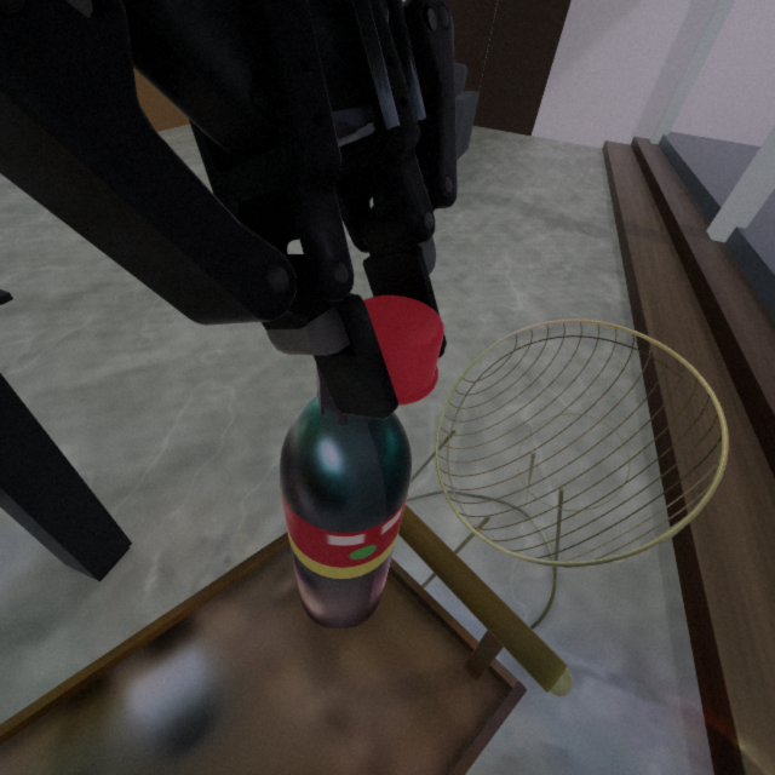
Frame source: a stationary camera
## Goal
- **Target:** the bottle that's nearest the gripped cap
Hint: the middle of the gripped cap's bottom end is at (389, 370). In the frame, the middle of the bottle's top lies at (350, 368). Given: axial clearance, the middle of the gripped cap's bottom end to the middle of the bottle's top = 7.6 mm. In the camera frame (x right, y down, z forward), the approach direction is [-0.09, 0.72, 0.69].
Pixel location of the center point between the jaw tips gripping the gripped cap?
(396, 380)
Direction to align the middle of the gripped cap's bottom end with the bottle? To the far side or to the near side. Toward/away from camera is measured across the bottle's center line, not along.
Far side
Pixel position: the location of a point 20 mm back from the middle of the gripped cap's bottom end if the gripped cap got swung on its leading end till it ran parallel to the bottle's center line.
(396, 321)
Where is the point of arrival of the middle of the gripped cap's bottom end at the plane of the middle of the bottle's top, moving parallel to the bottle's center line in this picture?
(387, 386)
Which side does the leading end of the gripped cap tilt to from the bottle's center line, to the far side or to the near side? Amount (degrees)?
Far side, 1°
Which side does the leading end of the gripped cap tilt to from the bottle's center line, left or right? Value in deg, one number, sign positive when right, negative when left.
0
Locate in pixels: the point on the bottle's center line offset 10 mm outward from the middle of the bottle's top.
(351, 346)
